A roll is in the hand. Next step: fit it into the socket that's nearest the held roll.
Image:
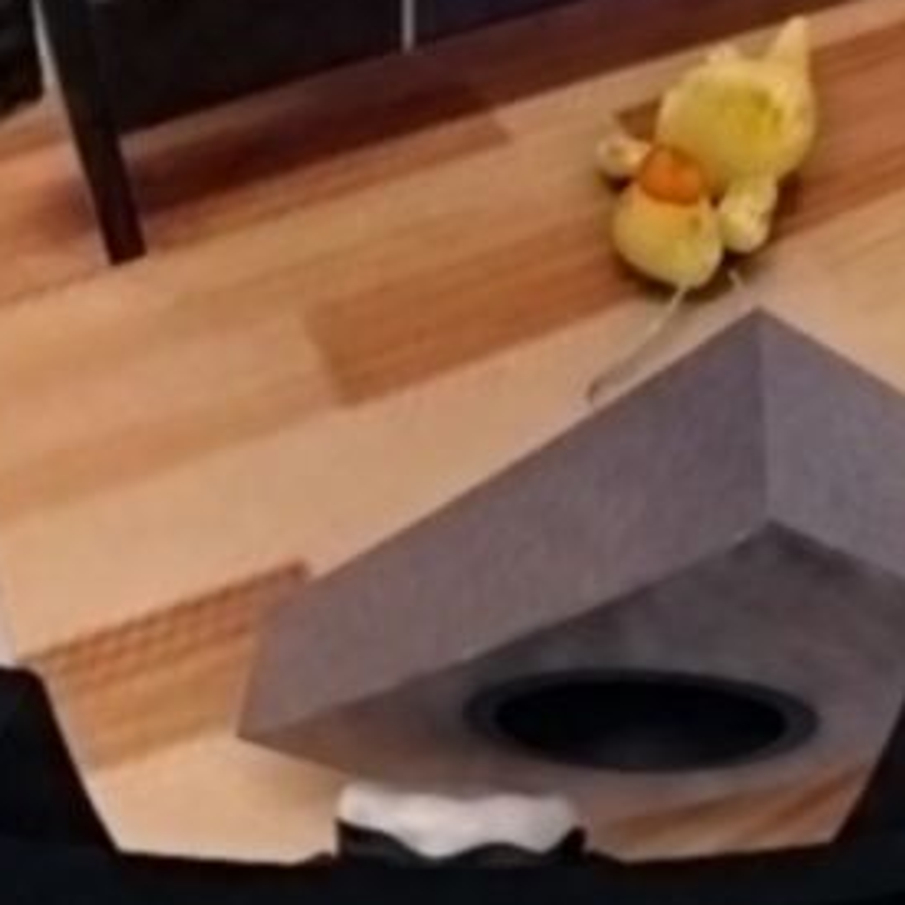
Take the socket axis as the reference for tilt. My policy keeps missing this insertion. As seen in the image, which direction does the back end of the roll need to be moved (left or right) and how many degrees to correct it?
Left, 3.9 degrees
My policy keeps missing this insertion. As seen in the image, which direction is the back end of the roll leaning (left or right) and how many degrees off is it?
Right, 3.9 degrees
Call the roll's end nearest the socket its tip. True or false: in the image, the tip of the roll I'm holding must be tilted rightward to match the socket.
True
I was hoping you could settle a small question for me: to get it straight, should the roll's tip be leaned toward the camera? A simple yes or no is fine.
No
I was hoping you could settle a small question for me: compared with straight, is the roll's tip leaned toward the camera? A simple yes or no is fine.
Yes
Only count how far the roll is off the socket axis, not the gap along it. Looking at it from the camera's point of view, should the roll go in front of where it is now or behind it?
front
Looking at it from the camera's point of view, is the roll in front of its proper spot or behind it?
behind
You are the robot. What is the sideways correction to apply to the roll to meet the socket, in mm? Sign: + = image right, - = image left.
+22.9 mm
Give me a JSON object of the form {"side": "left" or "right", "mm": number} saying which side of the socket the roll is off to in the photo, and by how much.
{"side": "left", "mm": 22.9}
